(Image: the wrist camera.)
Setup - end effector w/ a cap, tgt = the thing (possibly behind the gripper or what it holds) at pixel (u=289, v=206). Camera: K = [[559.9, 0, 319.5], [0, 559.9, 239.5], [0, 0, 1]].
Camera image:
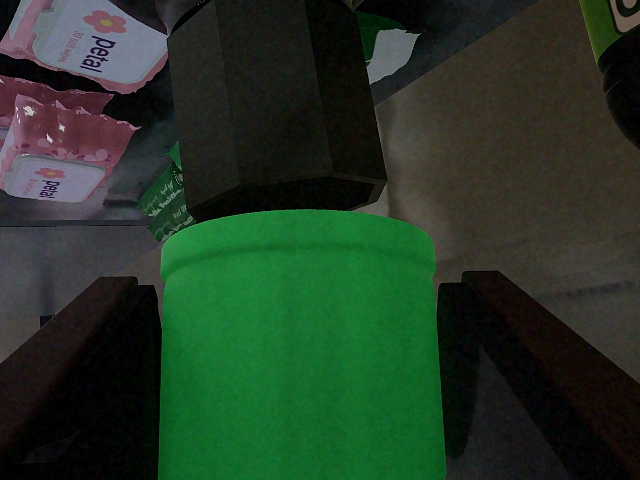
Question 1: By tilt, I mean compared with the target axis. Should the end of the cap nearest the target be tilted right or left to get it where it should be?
left
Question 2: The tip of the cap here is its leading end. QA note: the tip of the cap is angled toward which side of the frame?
Right
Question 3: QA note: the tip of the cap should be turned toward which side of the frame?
Left
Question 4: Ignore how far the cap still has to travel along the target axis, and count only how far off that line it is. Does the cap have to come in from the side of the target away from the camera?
No
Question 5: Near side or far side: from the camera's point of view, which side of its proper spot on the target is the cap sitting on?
Near side
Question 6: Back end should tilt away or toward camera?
away
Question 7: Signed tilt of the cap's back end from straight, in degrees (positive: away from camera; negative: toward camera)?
-7°
